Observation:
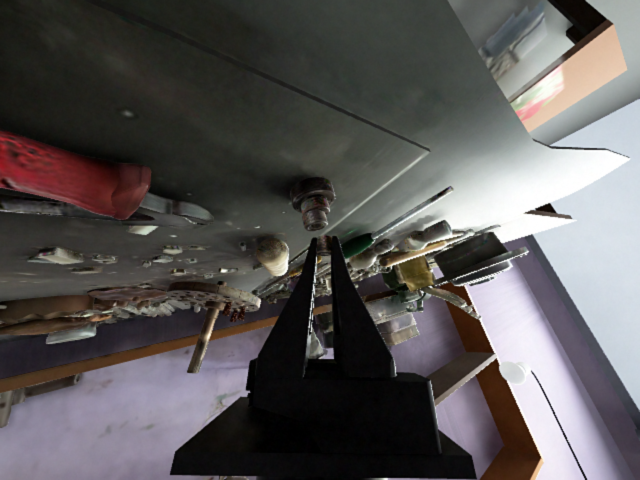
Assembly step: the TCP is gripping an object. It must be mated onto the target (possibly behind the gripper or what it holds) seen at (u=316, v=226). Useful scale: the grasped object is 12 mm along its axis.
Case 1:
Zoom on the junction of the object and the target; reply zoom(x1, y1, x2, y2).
zoom(290, 180, 390, 280)
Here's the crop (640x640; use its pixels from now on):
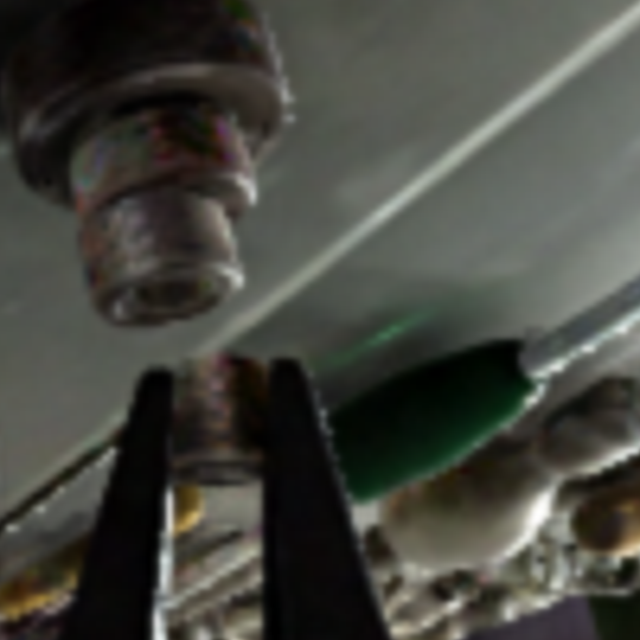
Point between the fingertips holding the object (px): (220, 383)
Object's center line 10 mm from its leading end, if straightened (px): (242, 454)

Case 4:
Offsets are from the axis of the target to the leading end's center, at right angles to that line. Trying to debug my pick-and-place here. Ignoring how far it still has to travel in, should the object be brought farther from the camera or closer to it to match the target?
Closer
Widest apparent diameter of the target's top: 153 px
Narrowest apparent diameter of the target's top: 58 px
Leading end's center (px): (221, 368)
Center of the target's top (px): (167, 300)
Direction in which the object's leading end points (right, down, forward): [0.02, -0.95, 0.30]
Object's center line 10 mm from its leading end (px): (220, 457)
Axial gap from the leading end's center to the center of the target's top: 5.5 mm
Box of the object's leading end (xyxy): [169, 351, 272, 384]

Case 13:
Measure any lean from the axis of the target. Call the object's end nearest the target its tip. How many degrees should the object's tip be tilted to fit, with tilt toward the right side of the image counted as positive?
-13.6°

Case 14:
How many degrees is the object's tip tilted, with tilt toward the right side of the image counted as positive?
13.6°
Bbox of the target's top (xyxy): [92, 266, 241, 332]
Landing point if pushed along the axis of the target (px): (210, 322)
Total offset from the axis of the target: 9.9 mm
